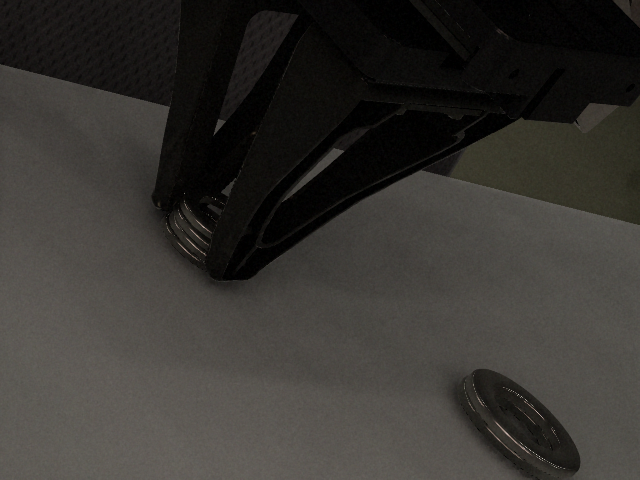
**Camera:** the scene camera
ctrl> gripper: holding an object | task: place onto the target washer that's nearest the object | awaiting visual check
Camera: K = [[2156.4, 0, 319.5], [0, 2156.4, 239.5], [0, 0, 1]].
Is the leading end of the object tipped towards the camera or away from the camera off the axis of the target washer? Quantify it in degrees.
7 degrees away
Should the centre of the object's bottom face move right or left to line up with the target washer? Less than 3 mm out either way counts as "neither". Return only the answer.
neither
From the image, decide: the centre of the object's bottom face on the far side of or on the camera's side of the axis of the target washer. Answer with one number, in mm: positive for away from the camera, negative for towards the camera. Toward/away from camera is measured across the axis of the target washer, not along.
0
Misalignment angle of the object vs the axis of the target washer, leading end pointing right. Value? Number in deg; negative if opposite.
4
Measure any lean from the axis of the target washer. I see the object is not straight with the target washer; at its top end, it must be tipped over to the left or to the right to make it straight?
It must be tipped to the right.
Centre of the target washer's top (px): (212, 226)
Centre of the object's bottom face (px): (216, 219)
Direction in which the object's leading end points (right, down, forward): [-0.54, 0.72, 0.44]
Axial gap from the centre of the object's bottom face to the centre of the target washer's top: 2 mm
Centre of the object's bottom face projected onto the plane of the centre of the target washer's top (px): (210, 226)
